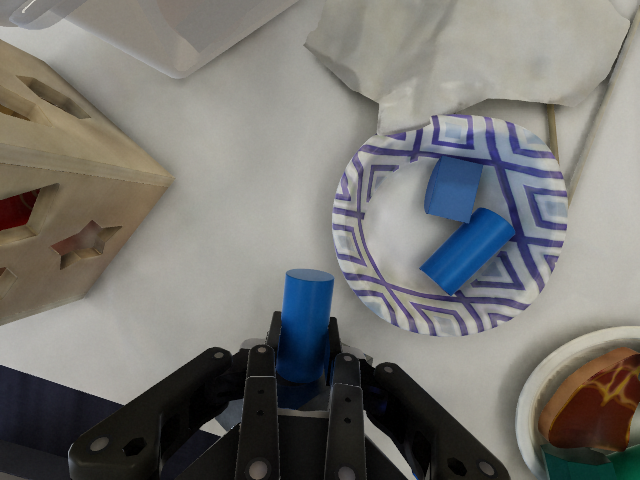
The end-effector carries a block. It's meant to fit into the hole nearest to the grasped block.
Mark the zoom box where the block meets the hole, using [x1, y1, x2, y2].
[200, 280, 370, 450]
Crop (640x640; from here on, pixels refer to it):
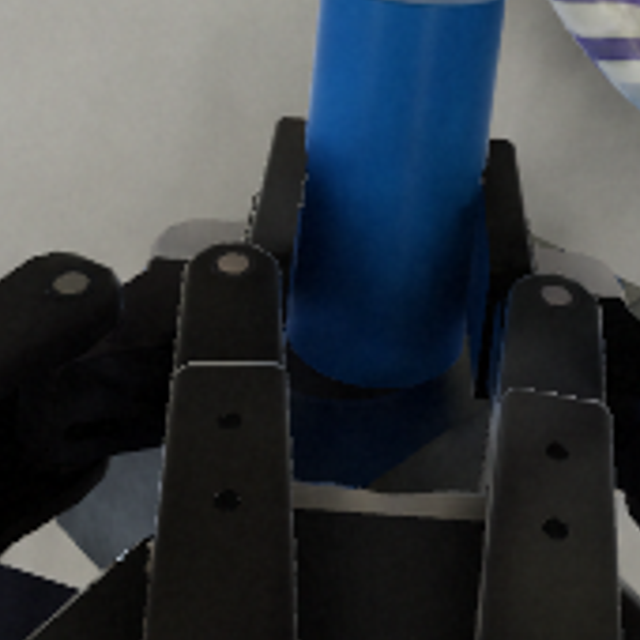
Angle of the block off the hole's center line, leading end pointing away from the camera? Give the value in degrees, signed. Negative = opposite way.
0
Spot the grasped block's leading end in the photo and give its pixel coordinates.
(375, 332)
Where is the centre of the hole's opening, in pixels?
(340, 340)
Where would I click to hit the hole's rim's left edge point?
(249, 331)
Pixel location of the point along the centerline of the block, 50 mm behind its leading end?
(408, 40)
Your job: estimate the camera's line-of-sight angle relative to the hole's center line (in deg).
58 degrees
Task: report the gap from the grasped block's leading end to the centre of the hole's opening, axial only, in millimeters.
2 mm
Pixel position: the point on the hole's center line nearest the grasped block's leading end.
(342, 327)
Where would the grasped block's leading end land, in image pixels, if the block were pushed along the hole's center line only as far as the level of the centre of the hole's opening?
(374, 346)
